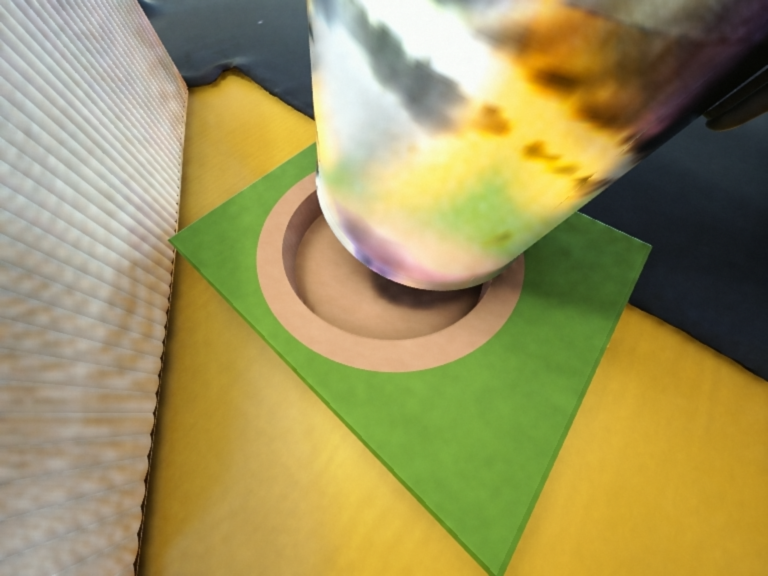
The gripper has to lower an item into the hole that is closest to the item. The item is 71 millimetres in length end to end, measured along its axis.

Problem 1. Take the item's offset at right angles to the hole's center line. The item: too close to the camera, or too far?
Too far
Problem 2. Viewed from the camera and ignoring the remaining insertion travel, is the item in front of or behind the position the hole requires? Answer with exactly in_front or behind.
behind
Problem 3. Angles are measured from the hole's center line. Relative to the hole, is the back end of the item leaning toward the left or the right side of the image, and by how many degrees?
Toward the right side, 9 degrees
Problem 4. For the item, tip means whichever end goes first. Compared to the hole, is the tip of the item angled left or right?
Left.
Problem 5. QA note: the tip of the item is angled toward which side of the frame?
Left
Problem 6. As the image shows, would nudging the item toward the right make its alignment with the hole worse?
Yes
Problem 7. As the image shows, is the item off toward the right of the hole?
Yes
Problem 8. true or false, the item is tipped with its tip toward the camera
false
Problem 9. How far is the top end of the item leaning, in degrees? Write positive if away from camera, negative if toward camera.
-13°
